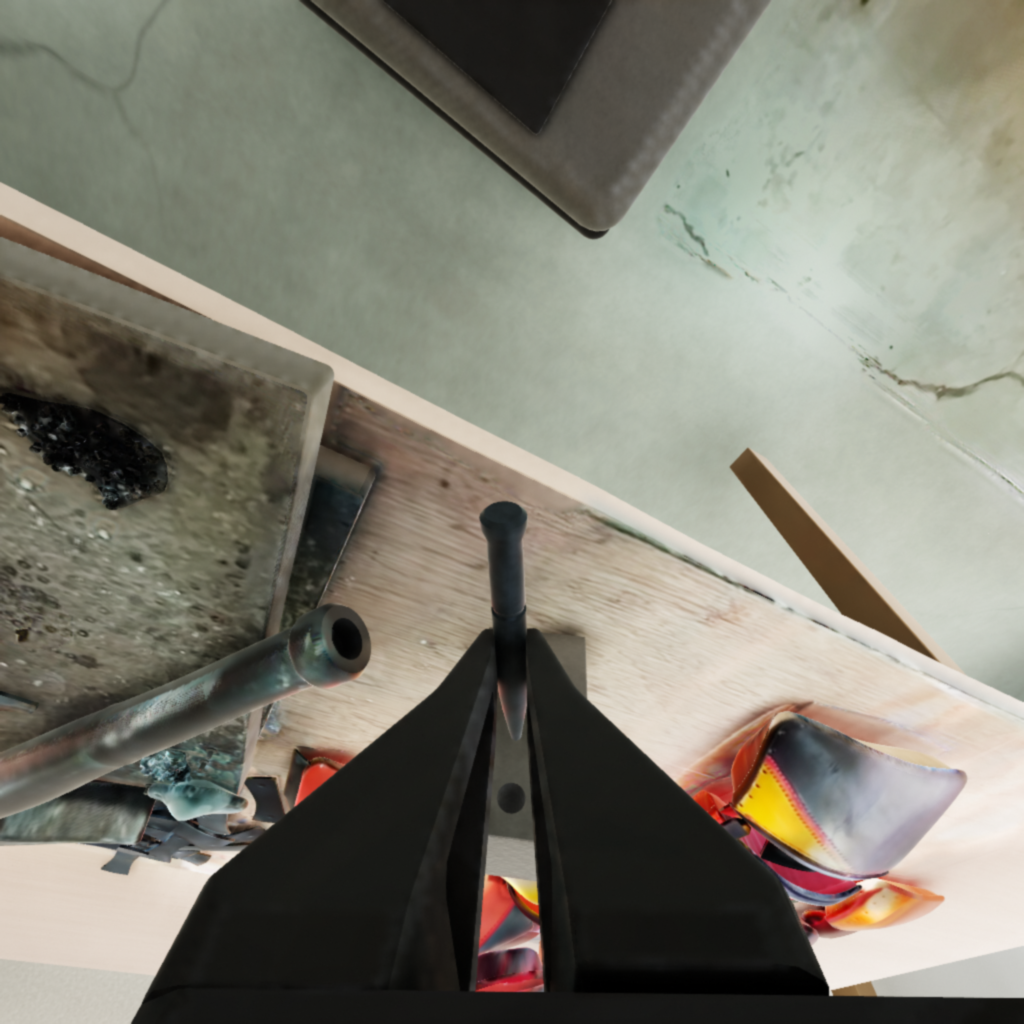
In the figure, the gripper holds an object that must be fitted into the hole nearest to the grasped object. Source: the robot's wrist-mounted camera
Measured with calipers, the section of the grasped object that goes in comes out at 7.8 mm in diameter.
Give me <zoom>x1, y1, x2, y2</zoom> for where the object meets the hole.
<zoom>420, 660, 600, 840</zoom>
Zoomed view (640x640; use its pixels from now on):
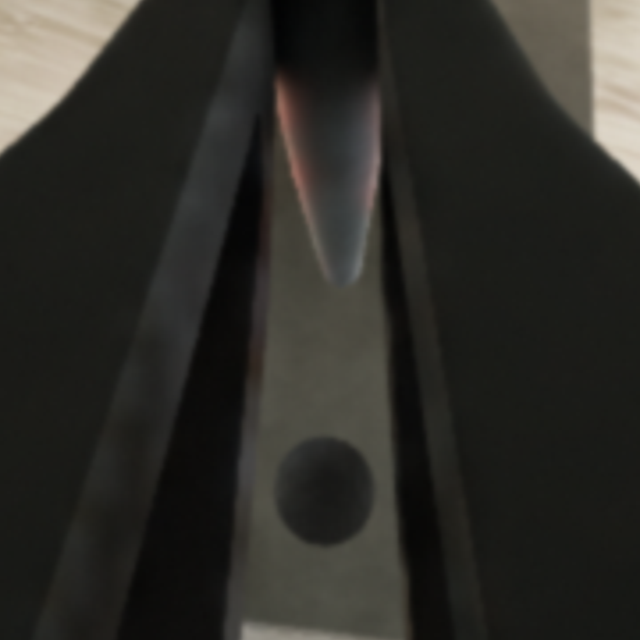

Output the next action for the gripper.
Swing the object's back end 4.0 deg right, pivoting on its leading end. Move the object 4 mm towards the camera. Then push it straight in.

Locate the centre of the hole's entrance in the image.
[324, 490]

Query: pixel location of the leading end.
[341, 268]

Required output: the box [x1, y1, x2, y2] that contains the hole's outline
[273, 436, 375, 546]

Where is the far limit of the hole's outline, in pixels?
[328, 436]

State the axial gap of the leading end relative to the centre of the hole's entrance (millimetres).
29

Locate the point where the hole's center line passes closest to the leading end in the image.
[337, 316]

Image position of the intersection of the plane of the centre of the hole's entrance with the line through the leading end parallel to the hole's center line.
[328, 443]

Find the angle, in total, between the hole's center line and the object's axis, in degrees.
4.0
